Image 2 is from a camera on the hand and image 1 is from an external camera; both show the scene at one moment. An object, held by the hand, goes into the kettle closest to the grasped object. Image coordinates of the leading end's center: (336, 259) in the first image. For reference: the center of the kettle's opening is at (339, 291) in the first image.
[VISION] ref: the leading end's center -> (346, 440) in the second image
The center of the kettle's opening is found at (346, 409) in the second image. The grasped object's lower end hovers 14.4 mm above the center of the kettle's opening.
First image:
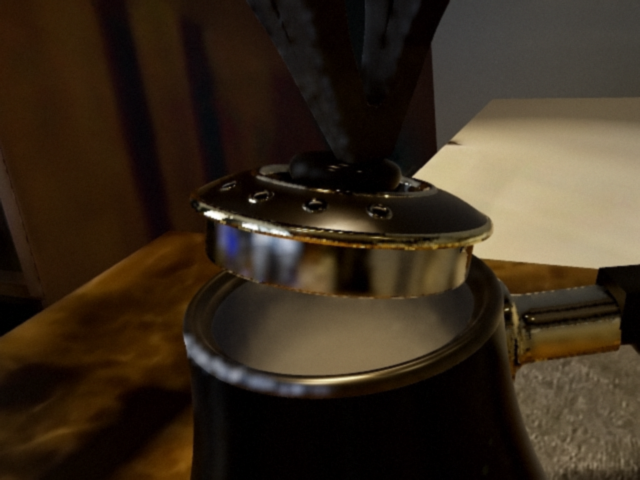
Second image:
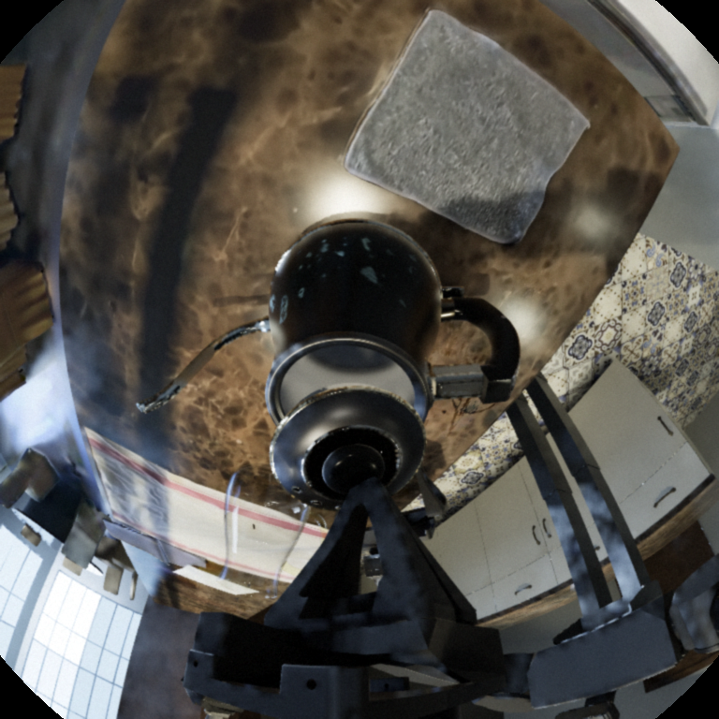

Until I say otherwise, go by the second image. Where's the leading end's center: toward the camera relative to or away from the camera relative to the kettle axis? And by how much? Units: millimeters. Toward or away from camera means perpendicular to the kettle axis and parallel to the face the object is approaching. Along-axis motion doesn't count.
Away, 9.5 mm
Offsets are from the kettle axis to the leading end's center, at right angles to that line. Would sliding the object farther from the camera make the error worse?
Yes
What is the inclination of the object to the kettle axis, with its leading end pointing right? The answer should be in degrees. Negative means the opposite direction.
-11
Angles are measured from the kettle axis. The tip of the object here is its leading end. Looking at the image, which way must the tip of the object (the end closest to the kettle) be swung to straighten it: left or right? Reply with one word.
right
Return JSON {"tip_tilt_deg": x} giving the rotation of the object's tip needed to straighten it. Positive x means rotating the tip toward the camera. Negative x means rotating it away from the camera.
{"tip_tilt_deg": 12}
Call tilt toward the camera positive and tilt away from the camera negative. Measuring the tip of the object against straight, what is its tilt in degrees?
-12°
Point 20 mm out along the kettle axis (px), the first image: (332, 227)
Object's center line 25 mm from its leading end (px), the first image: (345, 167)
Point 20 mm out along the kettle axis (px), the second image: (344, 436)
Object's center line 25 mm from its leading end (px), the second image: (354, 471)
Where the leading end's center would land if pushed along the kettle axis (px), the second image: (347, 422)
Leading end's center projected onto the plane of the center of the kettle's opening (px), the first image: (341, 306)
